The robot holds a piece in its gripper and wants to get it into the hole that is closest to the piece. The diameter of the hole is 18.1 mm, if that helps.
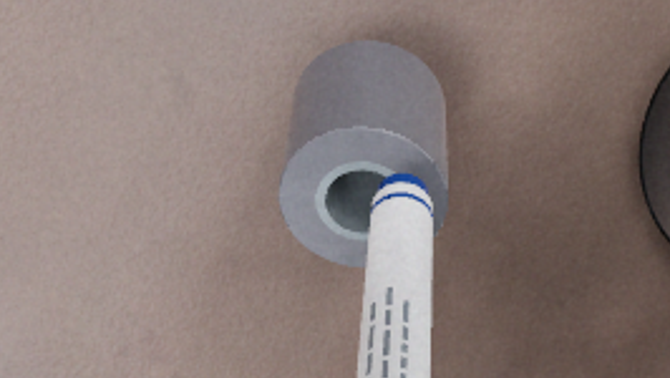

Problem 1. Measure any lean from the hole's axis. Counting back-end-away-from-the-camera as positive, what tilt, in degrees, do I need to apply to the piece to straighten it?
-3.3 degrees
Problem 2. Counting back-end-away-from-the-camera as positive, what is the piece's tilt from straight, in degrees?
3.3 degrees
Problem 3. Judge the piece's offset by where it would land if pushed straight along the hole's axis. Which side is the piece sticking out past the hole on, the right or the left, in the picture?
right
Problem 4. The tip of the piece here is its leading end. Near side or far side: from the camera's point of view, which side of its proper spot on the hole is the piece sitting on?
Near side
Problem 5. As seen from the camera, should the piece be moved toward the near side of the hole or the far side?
far
